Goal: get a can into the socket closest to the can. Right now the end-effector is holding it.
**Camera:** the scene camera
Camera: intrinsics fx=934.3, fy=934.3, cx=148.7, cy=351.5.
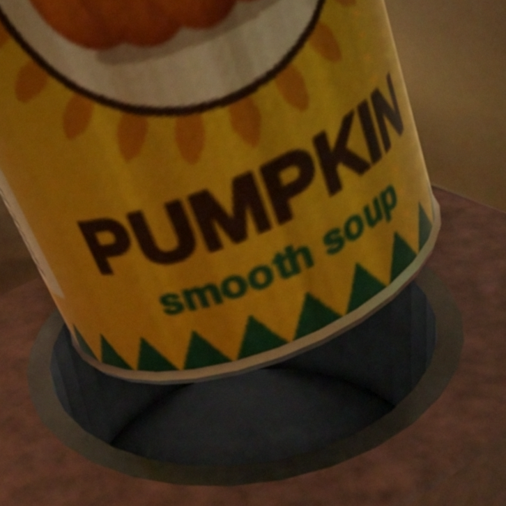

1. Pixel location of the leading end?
[247, 267]

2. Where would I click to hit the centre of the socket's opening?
[237, 332]

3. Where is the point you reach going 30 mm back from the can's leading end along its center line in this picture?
[173, 69]

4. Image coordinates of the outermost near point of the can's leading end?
[259, 371]

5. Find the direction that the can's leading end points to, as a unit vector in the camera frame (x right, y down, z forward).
[0.37, 0.80, 0.48]

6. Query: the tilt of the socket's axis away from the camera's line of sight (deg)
55 degrees

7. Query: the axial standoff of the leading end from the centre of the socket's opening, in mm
9.0 mm

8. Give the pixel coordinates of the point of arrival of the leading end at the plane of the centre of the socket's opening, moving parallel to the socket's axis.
[253, 318]

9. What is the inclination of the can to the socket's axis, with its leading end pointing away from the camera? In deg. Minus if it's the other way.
-5

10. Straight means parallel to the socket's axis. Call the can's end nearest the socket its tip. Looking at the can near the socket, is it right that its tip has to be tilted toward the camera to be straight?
No

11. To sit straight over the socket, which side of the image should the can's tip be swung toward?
Left

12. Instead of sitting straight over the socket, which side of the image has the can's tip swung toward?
Right

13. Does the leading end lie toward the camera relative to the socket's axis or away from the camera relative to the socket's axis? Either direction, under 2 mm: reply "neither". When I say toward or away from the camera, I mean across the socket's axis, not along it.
away
